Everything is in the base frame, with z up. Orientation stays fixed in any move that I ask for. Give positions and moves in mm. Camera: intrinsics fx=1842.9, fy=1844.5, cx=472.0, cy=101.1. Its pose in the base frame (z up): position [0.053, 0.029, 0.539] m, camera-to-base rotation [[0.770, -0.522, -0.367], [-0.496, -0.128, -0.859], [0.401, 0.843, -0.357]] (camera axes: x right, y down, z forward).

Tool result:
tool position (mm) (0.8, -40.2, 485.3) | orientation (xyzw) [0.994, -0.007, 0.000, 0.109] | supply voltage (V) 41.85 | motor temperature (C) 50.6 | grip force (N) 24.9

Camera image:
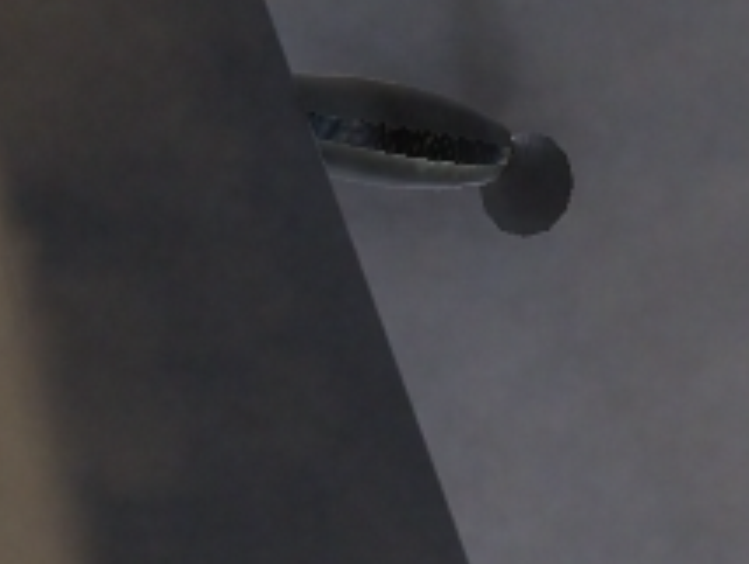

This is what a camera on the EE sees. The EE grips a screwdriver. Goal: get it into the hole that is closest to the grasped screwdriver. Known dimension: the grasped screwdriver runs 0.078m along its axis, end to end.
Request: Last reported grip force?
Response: 24.9 N
